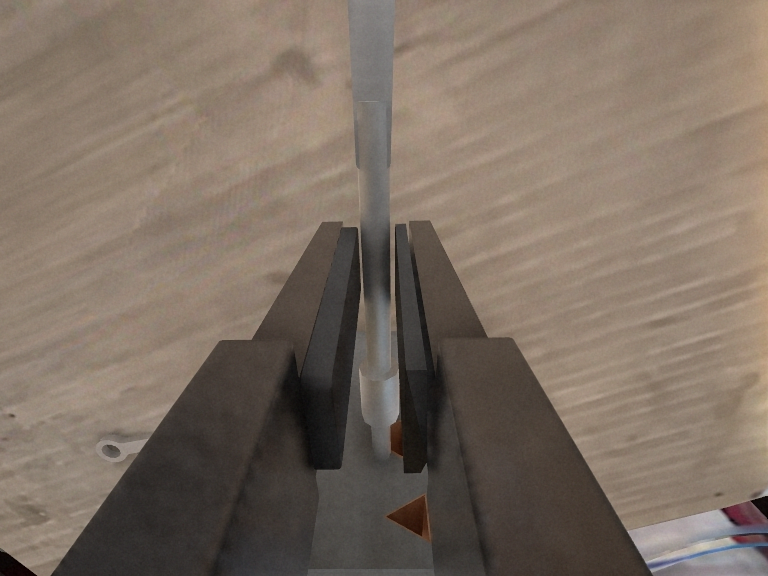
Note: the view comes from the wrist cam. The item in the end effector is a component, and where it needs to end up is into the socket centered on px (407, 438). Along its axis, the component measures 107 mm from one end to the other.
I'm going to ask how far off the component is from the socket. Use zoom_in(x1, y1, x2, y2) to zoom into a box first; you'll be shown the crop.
zoom_in(240, 340, 470, 570)
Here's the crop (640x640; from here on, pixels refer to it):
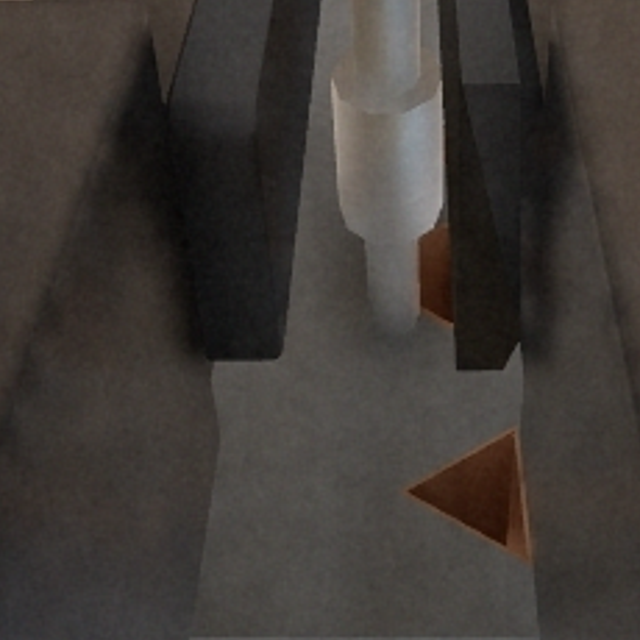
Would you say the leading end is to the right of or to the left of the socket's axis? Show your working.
Leading end at (394, 313), socket at (466, 272)
Gap along the axis ≈ 1.4 mm
Pushed straight in, it lands at (394, 323)
Its miss has a component of 71.8 px to the left
Scale that way ≈ 10.08 px/mm
Offset = 71.8 / 10.08 = 7.1 mm
Final answer: Left
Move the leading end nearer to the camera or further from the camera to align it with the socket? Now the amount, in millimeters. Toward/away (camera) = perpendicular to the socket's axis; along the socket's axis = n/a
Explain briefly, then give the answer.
Leading end at (394, 313), socket at (466, 272)
Gap along the axis ≈ 1.4 mm
Pushed straight in, it lands at (394, 323)
Its miss has a component of 52.7 px nearer to the camera
Scale that way ≈ 8.04 px/mm
Offset = 52.7 / 8.04 = 6.6 mm
Final answer: 6.6 mm further
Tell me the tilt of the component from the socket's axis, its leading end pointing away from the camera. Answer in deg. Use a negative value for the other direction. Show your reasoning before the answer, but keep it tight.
Leading end at (394, 313)
30 mm back along its center line: (388, 76)
If it were straight, that would be at (391, 52)
The difference has a component of 22.7 px nearer to the camera
At about 7.17 px/mm, that's 22.7 / 7.17 = 3.2 mm
Its tail end leans asin(3.2 / 30) = 6° that way, so its leading end points further from the camera
Final answer: 6
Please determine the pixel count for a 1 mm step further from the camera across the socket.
7.6
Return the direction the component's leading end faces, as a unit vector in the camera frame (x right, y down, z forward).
[0.01, 0.87, 0.50]
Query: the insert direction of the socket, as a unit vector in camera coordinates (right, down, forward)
[0.00, 0.91, 0.41]
